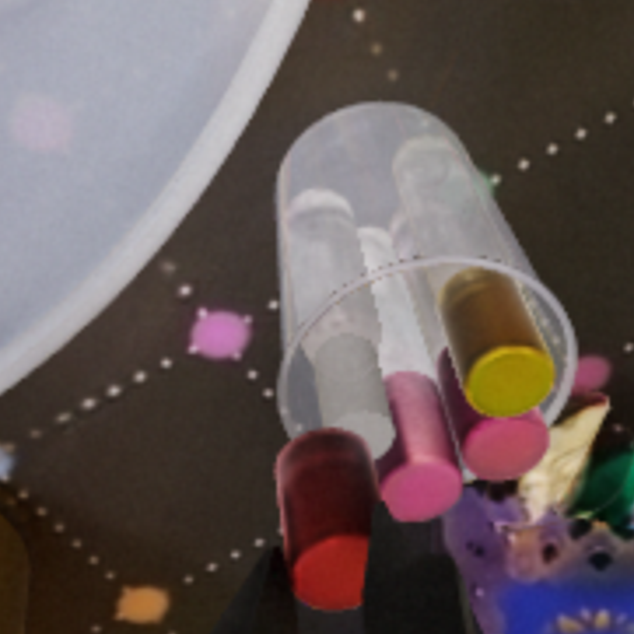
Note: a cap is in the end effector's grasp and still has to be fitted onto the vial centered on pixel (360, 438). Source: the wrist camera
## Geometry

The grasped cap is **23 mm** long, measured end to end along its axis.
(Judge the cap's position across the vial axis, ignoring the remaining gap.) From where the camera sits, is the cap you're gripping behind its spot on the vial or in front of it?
In front
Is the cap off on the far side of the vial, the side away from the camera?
No
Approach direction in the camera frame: [-0.16, -0.47, 0.87]
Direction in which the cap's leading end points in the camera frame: [-0.17, -0.46, 0.87]
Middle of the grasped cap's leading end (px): x=324, y=463
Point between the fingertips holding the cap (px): x=337, y=532
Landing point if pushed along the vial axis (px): x=319, y=436
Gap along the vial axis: 6.4 mm
